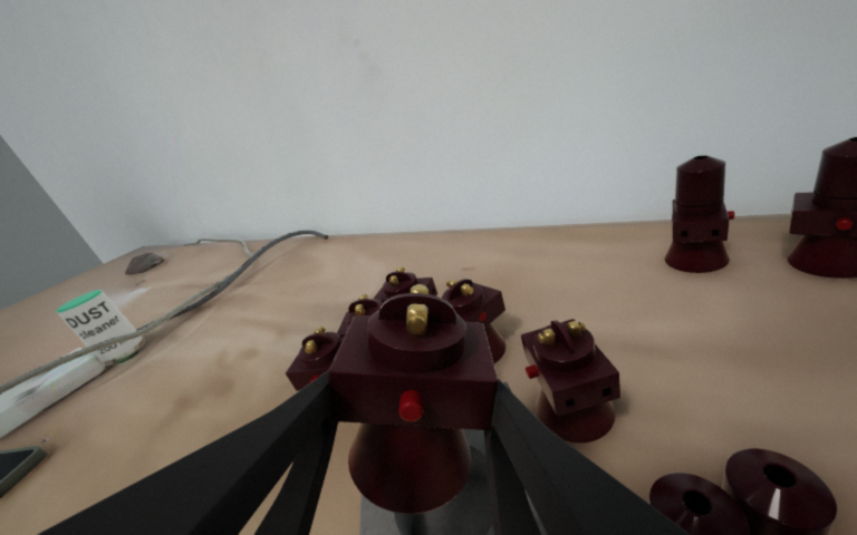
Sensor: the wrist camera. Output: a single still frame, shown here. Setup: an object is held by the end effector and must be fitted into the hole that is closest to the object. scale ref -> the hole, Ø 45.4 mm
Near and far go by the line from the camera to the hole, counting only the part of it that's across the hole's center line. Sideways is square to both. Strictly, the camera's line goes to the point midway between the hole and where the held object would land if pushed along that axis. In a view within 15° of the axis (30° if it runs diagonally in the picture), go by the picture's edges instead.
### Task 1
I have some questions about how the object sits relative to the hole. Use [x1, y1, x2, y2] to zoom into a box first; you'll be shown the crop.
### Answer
[190, 175, 550, 535]
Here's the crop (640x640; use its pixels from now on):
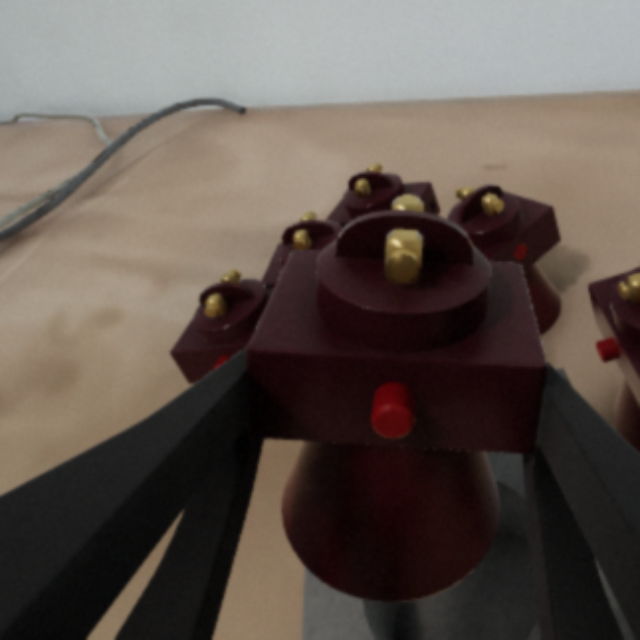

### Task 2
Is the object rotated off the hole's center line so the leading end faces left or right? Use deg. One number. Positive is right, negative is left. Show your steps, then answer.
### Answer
Leading end at [391, 496]
50 mm back along its center line: [403, 283]
If it were straight, that would be at [301, 313]
The difference has a component of 104.5 px right
At about 5.85 px/mm, that's 104.5 / 5.85 = 17.9 mm
Its upper end leans asin(17.9 / 50) = 21° that way, so its leading end points left
=> -21

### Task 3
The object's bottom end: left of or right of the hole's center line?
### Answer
Left

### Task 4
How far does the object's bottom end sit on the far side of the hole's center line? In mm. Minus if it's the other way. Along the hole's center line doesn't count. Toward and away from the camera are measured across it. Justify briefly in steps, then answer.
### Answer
Leading end at [391, 496], hole at [454, 564]
Gap along the axis ≈ 33.8 mm
Pushed straight in, it lands at [437, 588]
Its miss has a component of 10.6 px towards the camera
Scale that way ≈ 4.22 px/mm
Offset = 10.6 / 4.22 = 2.5 mm
=> -2.5
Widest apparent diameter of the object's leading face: 218 px
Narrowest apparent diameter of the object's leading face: 186 px
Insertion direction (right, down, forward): [0.29, 0.85, 0.43]
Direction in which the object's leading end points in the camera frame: [-0.06, 0.94, 0.35]
